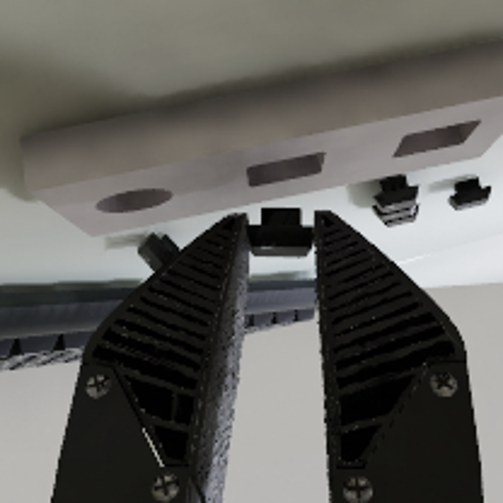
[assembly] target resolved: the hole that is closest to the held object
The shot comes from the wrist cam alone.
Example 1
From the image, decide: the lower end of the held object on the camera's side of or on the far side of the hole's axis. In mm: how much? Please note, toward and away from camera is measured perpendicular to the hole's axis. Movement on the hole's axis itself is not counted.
Can't tell exactly from this view: probably between 1 mm to the camera's side and 9 mm to the far side. I'd look again from closer, or from another side.
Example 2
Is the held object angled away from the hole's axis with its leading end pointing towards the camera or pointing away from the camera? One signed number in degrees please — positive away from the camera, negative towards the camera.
3.5
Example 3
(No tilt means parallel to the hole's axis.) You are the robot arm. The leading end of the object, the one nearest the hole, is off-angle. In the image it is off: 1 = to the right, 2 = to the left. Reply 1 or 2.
1
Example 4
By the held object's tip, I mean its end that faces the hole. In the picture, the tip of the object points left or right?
right
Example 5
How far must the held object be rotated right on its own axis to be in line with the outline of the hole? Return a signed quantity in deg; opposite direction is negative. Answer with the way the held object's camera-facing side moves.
-0.6
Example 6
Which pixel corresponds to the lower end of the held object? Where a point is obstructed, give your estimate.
(281, 212)
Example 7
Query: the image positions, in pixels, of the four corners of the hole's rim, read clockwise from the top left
(246, 167), (326, 151), (320, 173), (249, 187)
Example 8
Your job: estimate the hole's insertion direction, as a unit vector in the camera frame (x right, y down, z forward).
[-0.20, -0.95, 0.26]
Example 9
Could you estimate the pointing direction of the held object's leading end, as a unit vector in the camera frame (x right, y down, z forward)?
[0.02, -0.95, 0.30]
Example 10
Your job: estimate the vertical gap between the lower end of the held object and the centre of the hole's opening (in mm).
10 mm
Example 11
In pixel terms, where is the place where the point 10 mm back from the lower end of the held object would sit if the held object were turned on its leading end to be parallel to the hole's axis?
(289, 251)
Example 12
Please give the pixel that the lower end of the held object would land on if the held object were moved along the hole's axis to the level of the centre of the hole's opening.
(272, 175)
